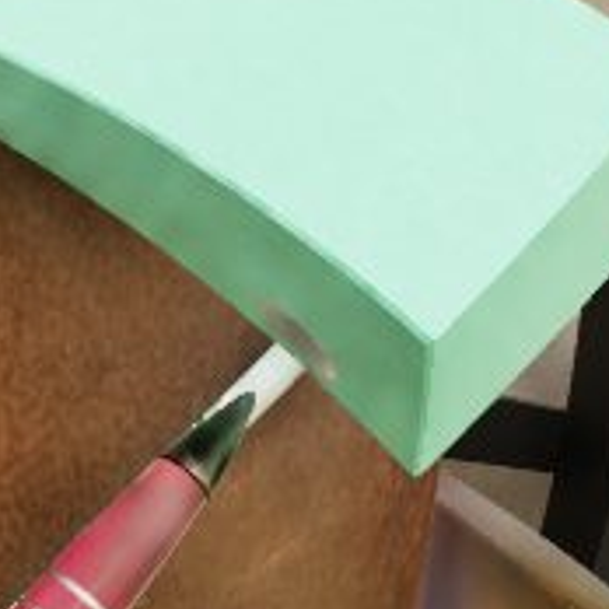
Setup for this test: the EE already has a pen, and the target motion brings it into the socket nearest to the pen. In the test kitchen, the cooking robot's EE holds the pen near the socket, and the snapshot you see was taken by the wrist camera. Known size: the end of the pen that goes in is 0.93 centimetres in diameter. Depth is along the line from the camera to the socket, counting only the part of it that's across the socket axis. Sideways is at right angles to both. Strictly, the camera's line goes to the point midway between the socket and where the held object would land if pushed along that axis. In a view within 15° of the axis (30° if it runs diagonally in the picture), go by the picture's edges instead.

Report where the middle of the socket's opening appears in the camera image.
x=299, y=341
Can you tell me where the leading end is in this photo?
x=255, y=389
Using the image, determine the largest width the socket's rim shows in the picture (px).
100 px
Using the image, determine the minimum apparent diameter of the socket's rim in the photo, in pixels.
21 px
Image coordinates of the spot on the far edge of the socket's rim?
x=292, y=348
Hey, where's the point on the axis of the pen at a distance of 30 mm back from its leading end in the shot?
x=117, y=556
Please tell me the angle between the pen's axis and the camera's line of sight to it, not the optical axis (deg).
64 degrees
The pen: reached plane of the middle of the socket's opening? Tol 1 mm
no
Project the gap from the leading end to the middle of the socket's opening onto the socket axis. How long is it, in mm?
8.1 mm
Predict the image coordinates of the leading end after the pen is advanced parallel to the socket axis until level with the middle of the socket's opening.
x=296, y=349
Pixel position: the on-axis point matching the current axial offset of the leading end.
x=257, y=383
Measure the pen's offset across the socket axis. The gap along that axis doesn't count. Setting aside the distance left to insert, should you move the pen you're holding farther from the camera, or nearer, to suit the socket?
Nearer
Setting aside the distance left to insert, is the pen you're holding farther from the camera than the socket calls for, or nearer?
Farther
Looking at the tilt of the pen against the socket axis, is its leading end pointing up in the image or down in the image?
up
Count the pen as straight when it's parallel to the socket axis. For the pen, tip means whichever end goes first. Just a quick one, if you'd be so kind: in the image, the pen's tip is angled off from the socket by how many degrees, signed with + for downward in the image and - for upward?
-5°
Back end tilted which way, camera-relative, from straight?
Toward the camera.
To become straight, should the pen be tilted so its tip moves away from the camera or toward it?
It should be tilted so its tip moves toward the camera.
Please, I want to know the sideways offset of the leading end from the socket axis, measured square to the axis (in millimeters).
4.7 mm
